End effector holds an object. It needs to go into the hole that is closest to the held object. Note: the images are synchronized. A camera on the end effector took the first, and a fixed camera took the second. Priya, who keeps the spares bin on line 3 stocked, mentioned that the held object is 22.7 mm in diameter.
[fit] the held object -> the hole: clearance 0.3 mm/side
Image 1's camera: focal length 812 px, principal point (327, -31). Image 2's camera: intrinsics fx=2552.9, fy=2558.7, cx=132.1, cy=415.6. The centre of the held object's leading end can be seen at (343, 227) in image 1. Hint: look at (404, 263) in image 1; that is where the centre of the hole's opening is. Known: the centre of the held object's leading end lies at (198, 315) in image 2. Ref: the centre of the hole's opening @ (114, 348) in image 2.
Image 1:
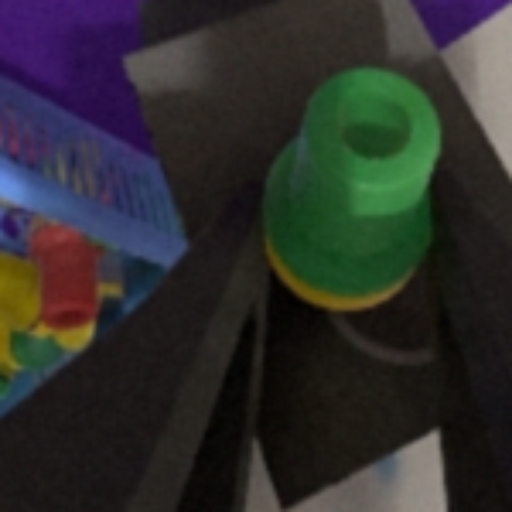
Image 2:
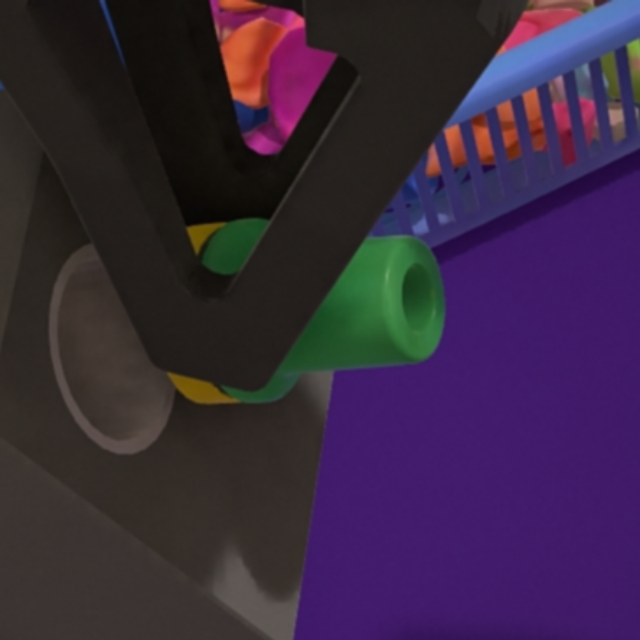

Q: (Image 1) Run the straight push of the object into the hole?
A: No. Swing the object's rear end 2° left and 5° down in the image, pivoting on its leading end. Shift the object 9 mm right and 3 mm down in the image. Then slide it straight in.
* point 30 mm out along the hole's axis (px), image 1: (440, 201)
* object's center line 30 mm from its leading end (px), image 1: (371, 129)
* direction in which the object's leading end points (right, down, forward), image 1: [-0.09, 0.61, 0.78]
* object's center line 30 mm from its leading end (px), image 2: (409, 299)
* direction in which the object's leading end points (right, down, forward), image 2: [-0.83, 0.04, 0.56]
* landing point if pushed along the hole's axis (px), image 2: (155, 323)
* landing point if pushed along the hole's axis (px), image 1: (339, 240)
